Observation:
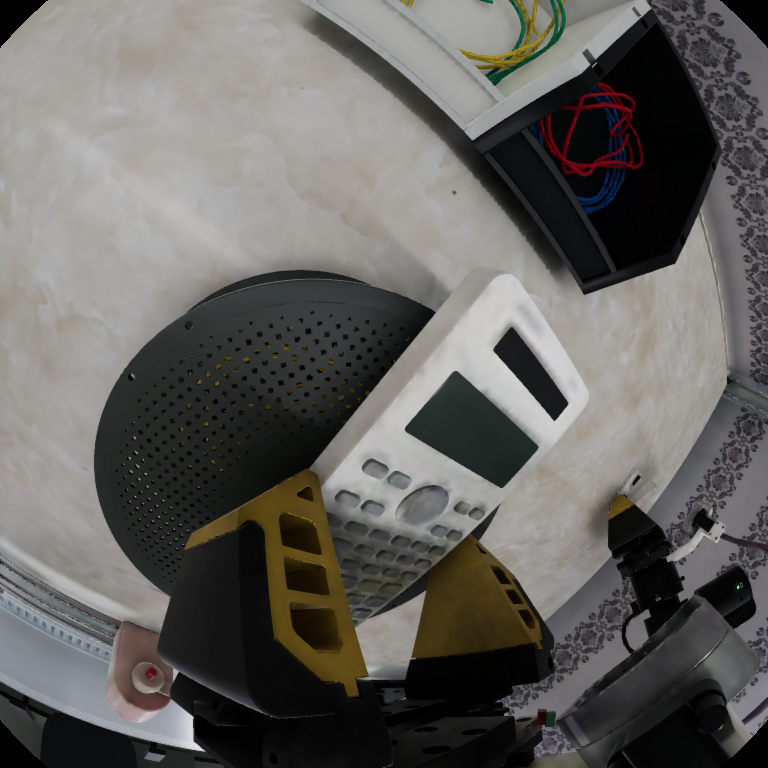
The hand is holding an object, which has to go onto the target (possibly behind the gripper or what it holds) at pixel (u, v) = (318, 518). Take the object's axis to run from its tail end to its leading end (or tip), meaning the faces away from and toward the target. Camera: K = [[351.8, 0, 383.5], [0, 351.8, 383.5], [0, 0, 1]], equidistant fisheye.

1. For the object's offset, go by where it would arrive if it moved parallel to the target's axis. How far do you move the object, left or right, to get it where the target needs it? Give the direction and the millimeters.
32 mm left
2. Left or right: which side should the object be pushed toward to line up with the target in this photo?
left
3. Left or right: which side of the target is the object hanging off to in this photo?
right
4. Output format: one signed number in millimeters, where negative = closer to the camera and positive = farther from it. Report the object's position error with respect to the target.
-16
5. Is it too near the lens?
Yes
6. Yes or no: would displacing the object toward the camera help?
No
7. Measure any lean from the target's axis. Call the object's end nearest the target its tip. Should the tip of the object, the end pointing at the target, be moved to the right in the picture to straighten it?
Yes
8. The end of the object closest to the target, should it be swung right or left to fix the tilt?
It should be swung right.
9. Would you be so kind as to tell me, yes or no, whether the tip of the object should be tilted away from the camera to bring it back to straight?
Yes
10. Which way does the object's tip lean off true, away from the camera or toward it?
Toward
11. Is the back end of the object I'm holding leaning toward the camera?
No.
